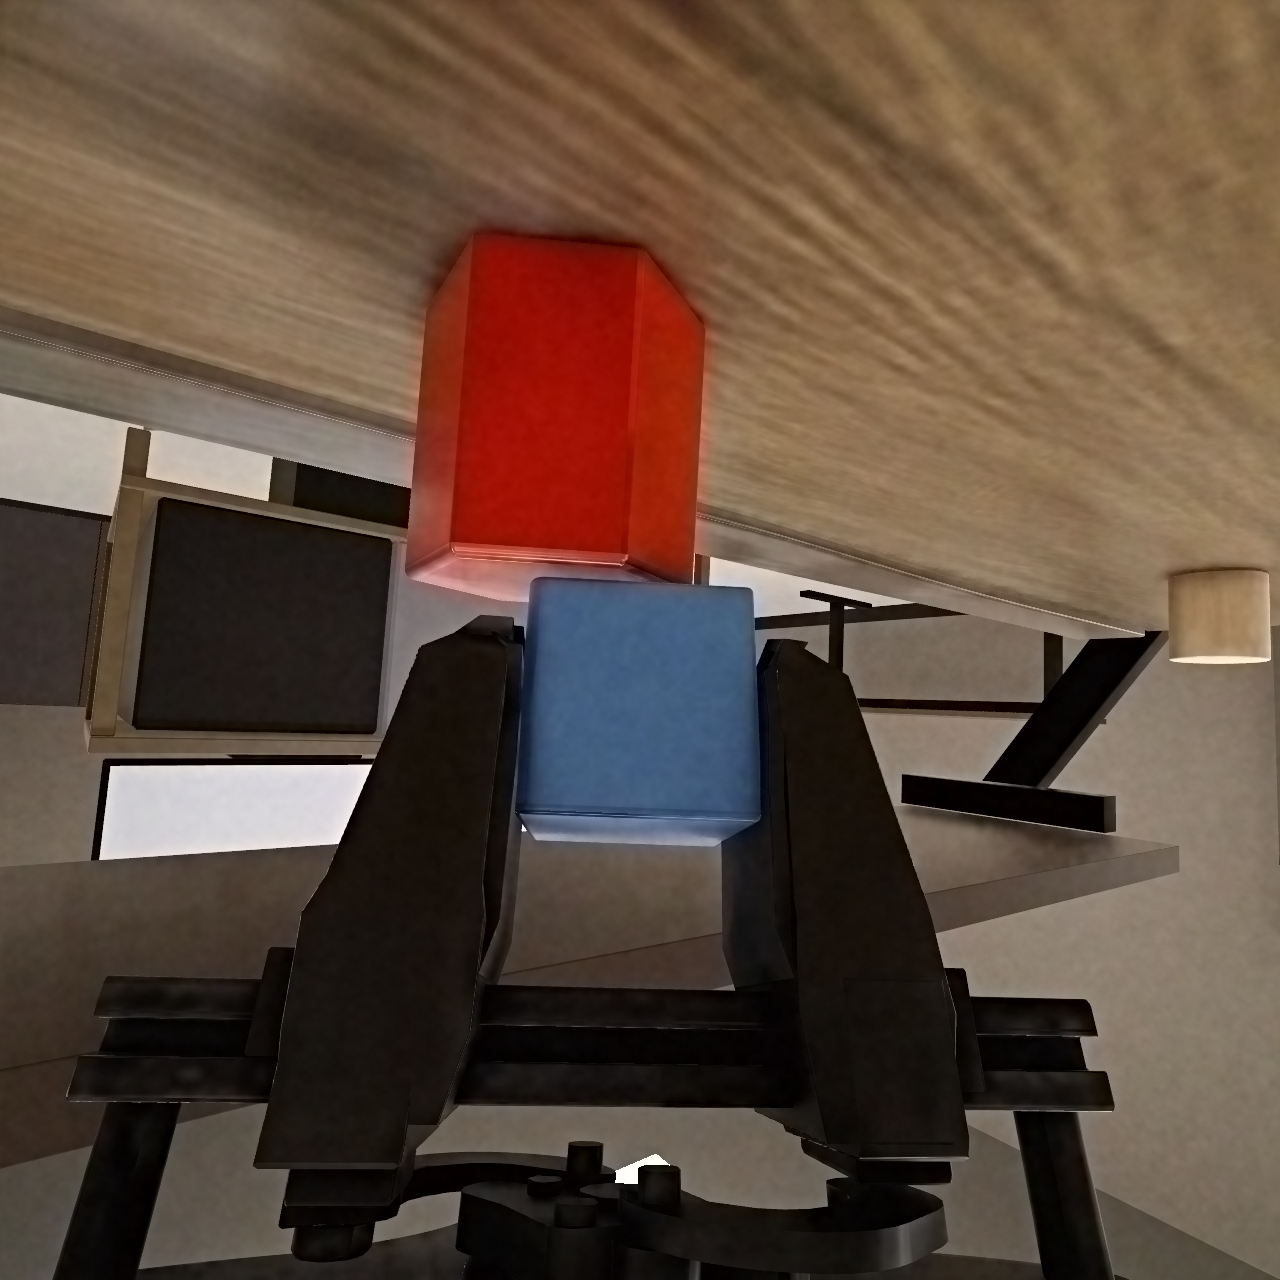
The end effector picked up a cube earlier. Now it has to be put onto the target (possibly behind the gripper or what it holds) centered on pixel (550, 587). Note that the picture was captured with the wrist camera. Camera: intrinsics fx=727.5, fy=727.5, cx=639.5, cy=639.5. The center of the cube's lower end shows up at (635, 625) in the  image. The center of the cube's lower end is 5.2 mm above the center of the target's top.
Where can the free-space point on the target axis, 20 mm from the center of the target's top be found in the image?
(541, 724)

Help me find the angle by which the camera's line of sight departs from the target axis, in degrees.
81

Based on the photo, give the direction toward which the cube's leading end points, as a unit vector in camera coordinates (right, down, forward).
[0.03, -0.93, 0.36]

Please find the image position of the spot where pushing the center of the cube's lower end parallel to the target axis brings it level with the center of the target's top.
(637, 589)

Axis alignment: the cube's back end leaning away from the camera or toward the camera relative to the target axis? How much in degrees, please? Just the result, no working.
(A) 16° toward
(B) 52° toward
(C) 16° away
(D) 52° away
A

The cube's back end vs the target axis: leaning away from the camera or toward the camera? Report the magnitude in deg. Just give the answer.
16° toward

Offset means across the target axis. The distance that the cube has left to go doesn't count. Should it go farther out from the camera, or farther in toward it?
Farther out from the camera, 3 mm.

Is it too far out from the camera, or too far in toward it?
Too far in toward the camera, 3 mm.

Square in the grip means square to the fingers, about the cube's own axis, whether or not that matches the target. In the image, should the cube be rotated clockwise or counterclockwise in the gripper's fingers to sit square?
clockwise
